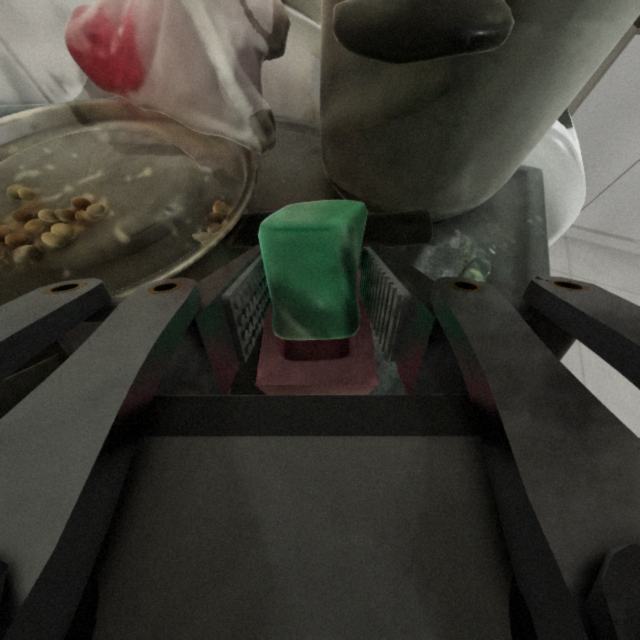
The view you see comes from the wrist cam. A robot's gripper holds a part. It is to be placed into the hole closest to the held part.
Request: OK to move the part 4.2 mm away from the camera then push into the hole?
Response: Not yet. Tilt the part's top 23° towards the camera, pivoting on its bottom. Then make that move, and guide it straight in.

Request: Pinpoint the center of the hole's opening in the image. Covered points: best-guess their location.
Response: (317, 318)

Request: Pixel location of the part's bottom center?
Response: (317, 307)

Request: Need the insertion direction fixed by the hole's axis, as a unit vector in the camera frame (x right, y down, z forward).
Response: [0.00, 0.48, 0.88]

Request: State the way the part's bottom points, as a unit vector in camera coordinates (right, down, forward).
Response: [0.00, 0.79, 0.62]

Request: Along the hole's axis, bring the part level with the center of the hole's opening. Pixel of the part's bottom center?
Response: (318, 324)

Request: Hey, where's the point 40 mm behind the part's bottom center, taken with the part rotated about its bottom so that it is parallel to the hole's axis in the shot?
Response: (316, 243)

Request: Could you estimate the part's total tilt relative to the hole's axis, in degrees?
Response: 23°
